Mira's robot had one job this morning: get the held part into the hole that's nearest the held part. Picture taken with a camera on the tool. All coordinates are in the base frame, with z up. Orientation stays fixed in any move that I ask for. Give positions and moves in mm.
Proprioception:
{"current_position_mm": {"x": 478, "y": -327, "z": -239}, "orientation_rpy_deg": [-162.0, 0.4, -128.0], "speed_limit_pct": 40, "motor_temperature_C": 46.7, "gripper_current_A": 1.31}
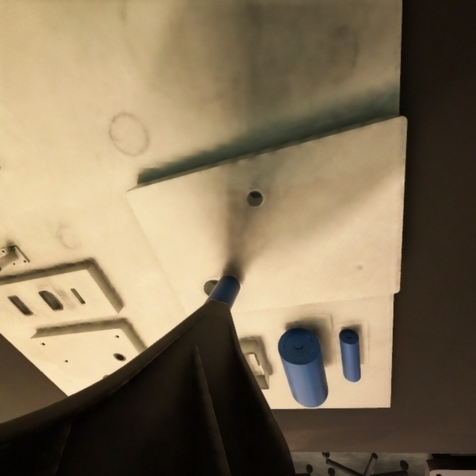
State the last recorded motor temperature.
46.7 C

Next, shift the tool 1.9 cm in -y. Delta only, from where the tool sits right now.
{"x": 0, "y": -19, "z": 0}

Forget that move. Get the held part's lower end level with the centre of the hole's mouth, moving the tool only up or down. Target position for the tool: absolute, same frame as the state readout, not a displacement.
{"x": 478, "y": -327, "z": -242}
